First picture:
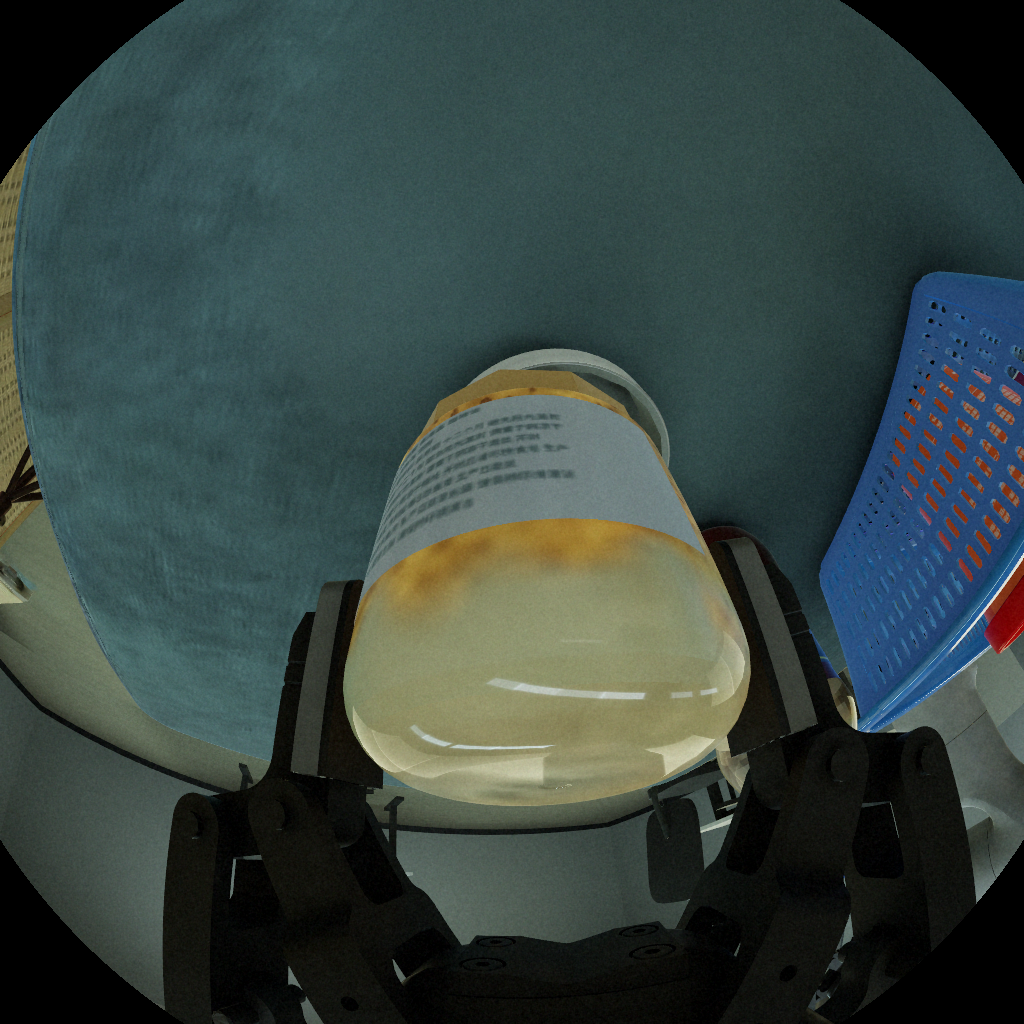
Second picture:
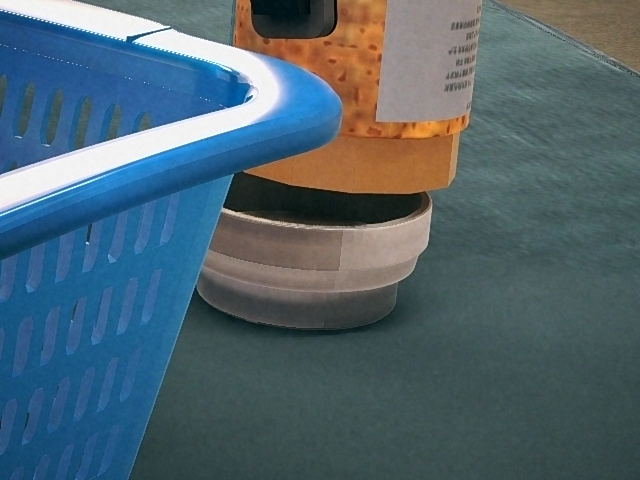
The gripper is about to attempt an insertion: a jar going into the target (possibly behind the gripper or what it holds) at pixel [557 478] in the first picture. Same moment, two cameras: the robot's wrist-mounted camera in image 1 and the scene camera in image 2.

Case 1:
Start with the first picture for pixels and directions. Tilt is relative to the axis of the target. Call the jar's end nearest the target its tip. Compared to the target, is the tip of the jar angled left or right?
Right.

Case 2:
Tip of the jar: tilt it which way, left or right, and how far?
4° to the left

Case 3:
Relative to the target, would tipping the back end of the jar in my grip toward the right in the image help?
Yes

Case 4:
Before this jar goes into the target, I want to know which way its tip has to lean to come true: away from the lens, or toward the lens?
Away from the lens

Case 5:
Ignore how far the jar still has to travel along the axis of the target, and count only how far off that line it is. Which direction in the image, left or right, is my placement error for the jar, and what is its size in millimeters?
Left, 8 mm

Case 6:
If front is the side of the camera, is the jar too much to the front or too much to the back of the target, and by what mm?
Too much to the front, 7 mm.

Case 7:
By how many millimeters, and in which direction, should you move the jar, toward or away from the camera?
7 mm away from the camera
